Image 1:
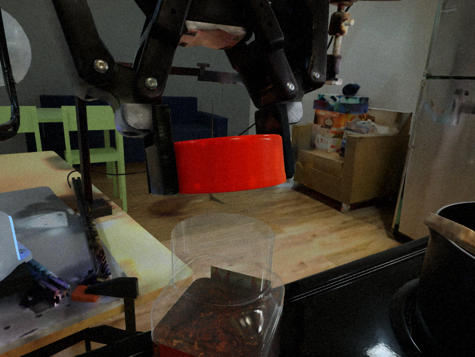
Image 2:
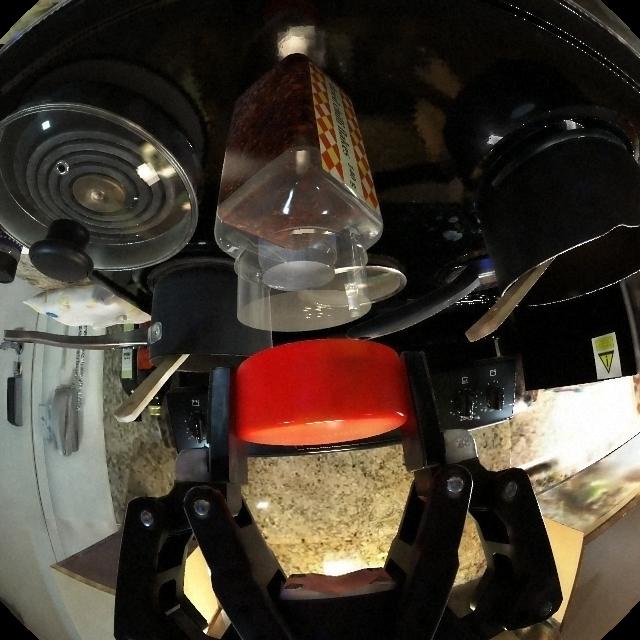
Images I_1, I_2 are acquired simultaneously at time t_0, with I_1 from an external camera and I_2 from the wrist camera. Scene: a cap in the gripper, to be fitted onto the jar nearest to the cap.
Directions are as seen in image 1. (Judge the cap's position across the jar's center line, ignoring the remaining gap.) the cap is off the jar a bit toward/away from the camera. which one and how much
away, 5 mm
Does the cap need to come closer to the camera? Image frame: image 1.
Yes.
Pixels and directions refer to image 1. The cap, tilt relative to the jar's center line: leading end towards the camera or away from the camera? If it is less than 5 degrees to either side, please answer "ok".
towards
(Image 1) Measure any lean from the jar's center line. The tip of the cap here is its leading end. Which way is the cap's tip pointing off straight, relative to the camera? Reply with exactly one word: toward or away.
toward
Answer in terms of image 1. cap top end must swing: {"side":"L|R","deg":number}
{"side":"R","deg":7}
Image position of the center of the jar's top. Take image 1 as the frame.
(224, 232)
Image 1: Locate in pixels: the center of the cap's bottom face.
(228, 186)
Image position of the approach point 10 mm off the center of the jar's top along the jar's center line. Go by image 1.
(224, 213)
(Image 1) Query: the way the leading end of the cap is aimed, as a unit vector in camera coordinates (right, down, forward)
[0.09, 0.99, 0.09]
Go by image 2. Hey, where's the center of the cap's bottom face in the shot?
(318, 372)
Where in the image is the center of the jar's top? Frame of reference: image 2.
(304, 315)
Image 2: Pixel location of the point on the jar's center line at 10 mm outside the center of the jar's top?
(306, 341)
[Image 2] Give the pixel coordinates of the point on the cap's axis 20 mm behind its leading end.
(322, 429)
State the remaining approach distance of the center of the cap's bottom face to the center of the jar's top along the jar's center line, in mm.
22 mm
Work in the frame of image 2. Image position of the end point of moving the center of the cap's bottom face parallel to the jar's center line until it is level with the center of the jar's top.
(313, 312)
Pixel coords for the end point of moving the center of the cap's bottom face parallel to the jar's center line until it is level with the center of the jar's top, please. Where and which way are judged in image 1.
(226, 228)
